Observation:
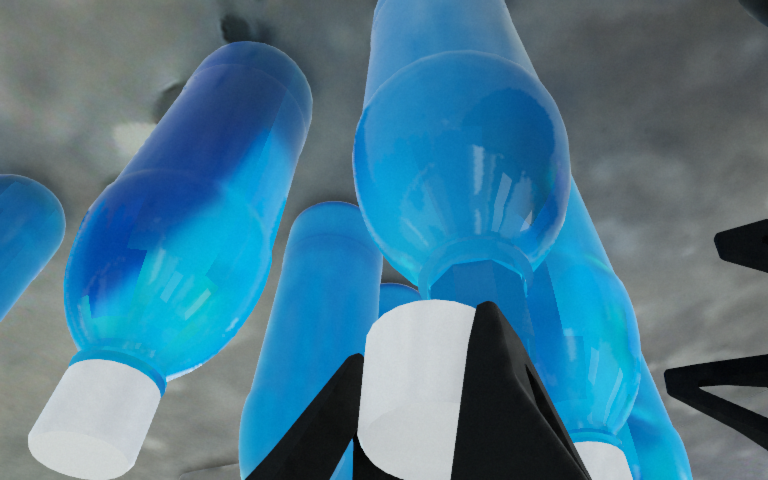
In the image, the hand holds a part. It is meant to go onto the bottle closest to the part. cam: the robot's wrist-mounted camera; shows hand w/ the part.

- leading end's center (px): (433, 348)
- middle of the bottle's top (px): (485, 355)
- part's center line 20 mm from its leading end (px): (436, 427)
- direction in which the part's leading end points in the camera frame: [0.04, -0.62, 0.79]
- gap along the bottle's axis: 4 mm
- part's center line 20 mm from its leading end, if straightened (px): (437, 429)
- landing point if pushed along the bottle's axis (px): (432, 333)
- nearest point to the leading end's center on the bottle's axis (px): (487, 370)
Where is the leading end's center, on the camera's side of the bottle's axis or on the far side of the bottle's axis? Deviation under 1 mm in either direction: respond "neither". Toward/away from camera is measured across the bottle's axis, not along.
camera's side
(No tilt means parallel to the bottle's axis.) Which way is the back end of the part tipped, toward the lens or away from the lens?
Toward the lens
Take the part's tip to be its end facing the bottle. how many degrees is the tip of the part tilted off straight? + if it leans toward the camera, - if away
-1.7°
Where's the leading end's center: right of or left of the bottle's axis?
left
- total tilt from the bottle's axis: 1.8°
